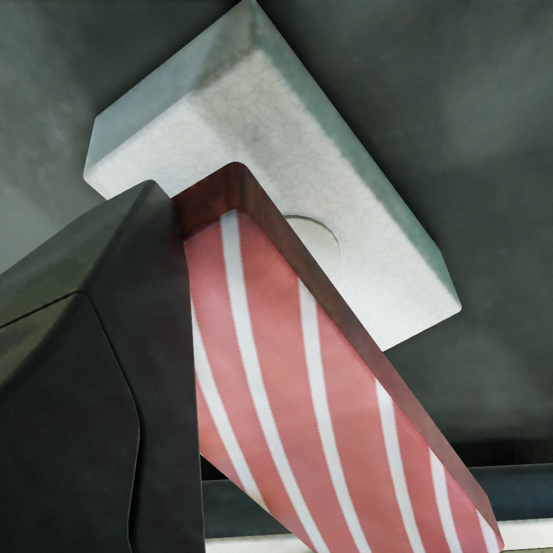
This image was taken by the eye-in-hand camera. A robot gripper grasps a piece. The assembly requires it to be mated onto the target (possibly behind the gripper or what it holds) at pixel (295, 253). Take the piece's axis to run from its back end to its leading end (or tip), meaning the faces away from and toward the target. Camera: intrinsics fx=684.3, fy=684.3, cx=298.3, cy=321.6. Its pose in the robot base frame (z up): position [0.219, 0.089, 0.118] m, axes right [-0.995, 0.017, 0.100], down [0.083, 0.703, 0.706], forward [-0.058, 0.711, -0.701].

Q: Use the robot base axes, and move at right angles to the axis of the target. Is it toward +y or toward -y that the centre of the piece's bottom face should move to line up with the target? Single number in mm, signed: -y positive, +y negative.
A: -4
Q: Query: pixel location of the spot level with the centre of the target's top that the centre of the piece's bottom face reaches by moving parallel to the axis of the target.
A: (291, 237)
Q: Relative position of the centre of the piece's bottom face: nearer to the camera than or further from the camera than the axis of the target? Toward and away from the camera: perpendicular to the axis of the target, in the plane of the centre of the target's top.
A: nearer
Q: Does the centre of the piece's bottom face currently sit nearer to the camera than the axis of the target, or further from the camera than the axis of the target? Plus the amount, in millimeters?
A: nearer, 4 mm
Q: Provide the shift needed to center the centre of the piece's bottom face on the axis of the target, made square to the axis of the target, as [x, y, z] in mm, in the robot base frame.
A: [-0.7, 3.8, 0.0]
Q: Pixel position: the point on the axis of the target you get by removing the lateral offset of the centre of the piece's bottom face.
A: (320, 418)
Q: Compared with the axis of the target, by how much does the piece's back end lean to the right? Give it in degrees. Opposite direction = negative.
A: -0.3
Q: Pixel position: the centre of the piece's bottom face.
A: (315, 402)
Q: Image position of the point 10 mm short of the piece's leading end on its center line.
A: (323, 458)
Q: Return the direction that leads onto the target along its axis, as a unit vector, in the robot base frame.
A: [0.00, 0.00, -1.00]
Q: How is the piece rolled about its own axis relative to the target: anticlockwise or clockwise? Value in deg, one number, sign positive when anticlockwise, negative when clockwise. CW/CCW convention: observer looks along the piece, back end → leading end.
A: -4.7
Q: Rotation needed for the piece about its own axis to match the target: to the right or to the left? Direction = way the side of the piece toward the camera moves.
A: left
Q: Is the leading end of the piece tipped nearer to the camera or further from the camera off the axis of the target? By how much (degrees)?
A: further, 4.9°
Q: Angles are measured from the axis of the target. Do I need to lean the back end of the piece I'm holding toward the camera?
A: No.
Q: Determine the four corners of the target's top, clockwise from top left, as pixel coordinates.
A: (75, 178), (258, 39), (466, 311), (319, 388)
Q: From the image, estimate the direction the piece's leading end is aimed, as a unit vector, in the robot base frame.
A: [-0.01, 0.08, -1.00]
